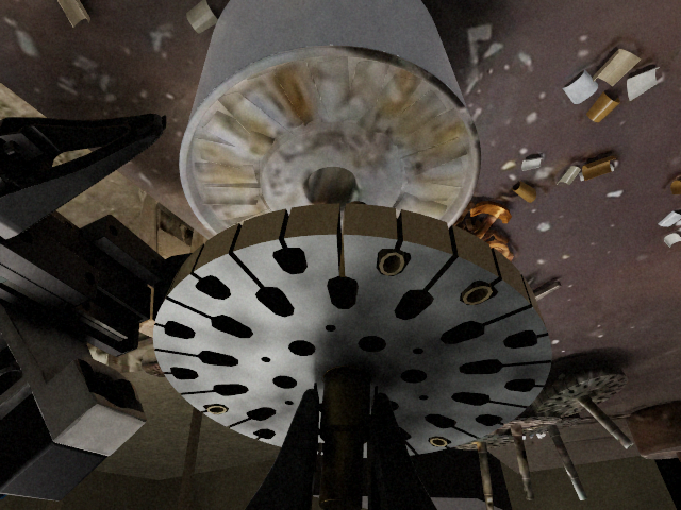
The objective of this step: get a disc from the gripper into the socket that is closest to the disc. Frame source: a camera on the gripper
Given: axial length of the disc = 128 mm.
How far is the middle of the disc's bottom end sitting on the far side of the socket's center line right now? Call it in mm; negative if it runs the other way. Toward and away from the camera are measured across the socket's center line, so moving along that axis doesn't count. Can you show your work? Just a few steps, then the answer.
Leading end at (357, 211), socket at (332, 188)
Gap along the axis ≈ 2.2 mm
Pushed straight in, it lands at (356, 208)
Its miss has a component of 21.7 px to the far side
Scale that way ≈ 1.52 px/mm
Offset = 21.7 / 1.52 = 14.3 mm
Answer: 14.3
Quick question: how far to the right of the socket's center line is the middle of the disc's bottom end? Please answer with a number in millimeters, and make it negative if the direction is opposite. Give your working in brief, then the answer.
Leading end at (357, 211), socket at (332, 188)
Gap along the axis ≈ 2.2 mm
Pushed straight in, it lands at (356, 208)
Its miss has a component of 23.1 px right
Scale that way ≈ 2.13 px/mm
Offset = 23.1 / 2.13 = 10.8 mm
Answer: 10.8
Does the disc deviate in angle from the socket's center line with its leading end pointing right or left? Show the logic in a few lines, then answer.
Leading end at (357, 211)
50 mm back along its center line: (352, 289)
If it were straight, that would be at (365, 301)
The difference has a component of 12.4 px left
At about 2.49 px/mm, that's 12.4 / 2.49 = 5.0 mm
Its rear end leans asin(5.0 / 50) = 6° that way, so its leading end points right
Answer: right
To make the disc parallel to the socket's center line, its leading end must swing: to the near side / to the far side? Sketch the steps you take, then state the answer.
Leading end at (357, 211)
50 mm back along its center line: (352, 289)
If it were straight, that would be at (365, 301)
The difference has a component of 10.9 px to the near side
At about 1.33 px/mm, that's 10.9 / 1.33 = 8.2 mm
Its rear end leans asin(8.2 / 50) = 9° that way, so its leading end points to the far side
Answer: near side
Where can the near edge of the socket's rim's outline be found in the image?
(329, 167)
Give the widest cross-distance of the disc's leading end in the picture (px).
28 px
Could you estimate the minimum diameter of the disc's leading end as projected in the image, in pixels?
22 px
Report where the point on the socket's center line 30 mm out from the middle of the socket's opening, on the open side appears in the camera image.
(334, 239)
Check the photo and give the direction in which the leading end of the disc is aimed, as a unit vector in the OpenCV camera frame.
[0.06, -0.68, 0.73]
